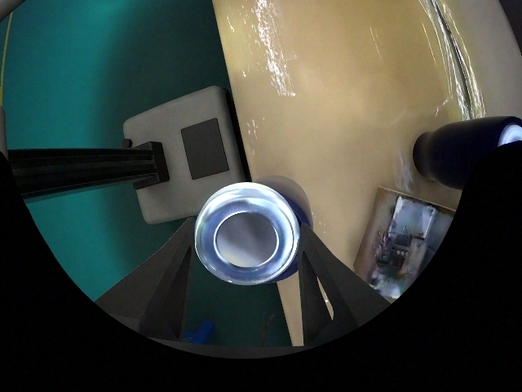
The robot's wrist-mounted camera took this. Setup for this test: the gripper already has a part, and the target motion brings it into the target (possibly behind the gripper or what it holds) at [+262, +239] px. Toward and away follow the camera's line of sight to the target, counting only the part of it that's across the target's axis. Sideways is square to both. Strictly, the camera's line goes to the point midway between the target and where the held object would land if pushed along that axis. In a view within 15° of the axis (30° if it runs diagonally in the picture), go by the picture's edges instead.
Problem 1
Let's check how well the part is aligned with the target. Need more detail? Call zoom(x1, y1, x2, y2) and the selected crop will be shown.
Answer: zoom(150, 90, 380, 320)
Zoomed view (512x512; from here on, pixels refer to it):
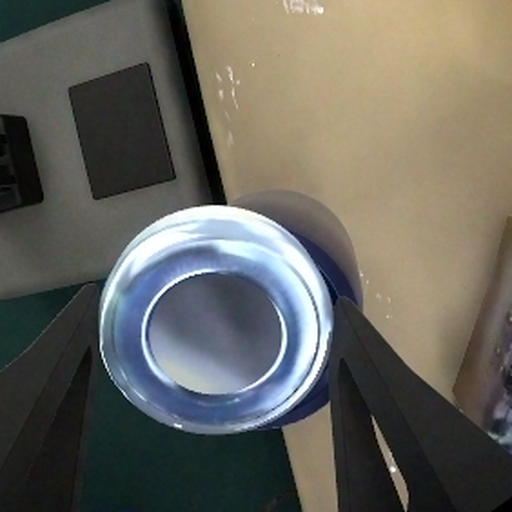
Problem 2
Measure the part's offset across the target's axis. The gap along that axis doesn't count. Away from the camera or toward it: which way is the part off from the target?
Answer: toward
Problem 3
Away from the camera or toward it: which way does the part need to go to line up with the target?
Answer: away
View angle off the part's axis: 22.3°
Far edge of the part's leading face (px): [171, 401]
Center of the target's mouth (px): [249, 332]
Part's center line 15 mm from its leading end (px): [215, 338]
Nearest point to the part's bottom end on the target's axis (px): [236, 365]
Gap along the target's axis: 29 mm
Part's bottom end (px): [215, 315]
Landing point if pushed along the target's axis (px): [232, 289]
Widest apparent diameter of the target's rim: 190 px
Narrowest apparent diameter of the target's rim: 177 px
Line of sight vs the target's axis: 19.8°
